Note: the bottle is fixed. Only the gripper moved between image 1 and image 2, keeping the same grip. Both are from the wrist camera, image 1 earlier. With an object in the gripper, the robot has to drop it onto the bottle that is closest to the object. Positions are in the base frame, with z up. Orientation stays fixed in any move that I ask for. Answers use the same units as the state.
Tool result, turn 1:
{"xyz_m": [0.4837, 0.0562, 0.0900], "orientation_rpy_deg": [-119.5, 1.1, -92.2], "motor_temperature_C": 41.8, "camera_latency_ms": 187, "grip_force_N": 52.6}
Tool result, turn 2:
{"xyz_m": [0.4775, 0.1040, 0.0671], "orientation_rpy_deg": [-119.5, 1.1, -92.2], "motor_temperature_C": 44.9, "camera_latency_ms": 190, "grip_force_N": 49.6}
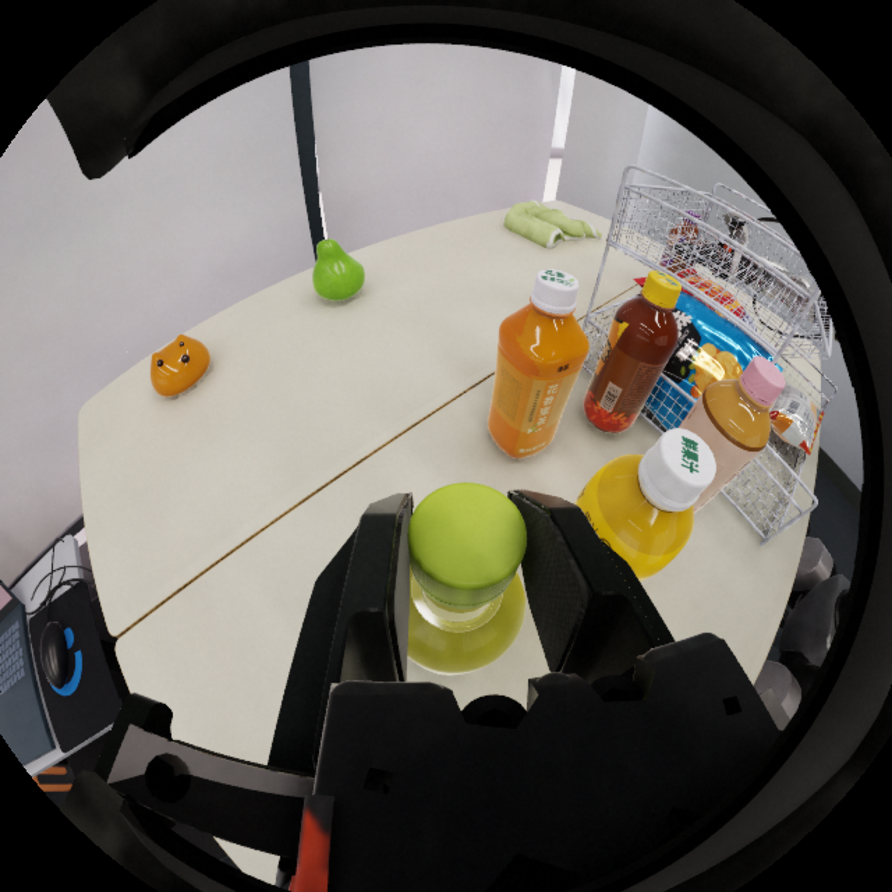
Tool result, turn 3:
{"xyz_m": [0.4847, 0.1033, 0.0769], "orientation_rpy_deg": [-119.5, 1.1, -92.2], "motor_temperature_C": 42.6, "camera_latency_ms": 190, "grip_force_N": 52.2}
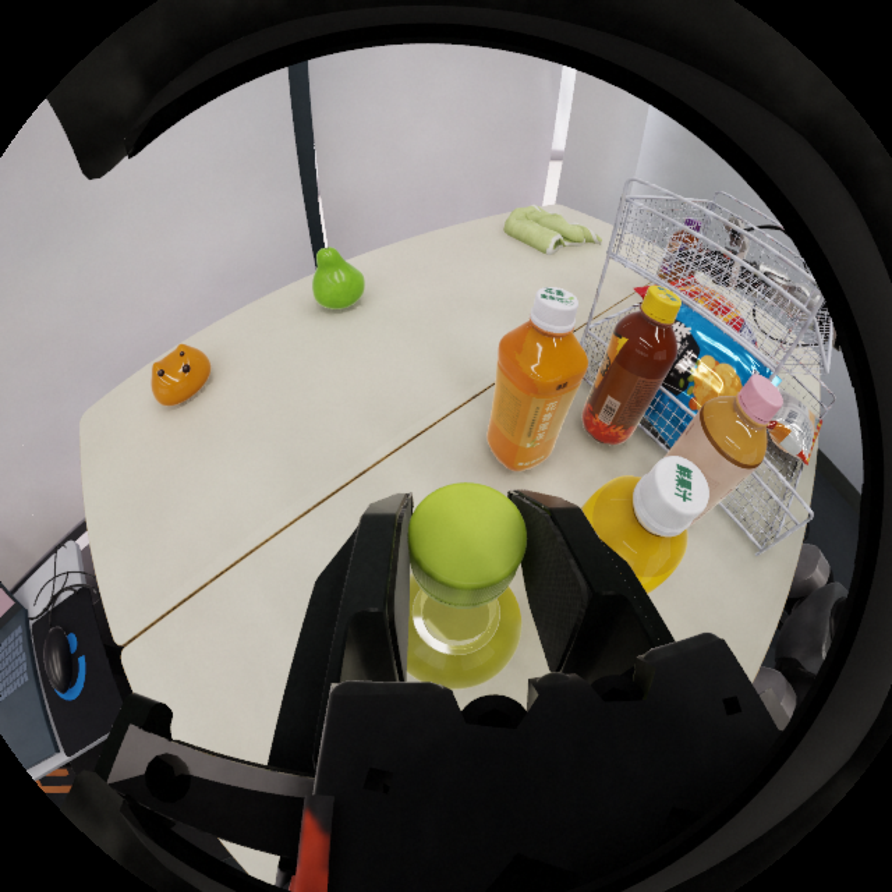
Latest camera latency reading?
190 ms
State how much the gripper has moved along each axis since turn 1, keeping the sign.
[0.0010, 0.0471, -0.0131]
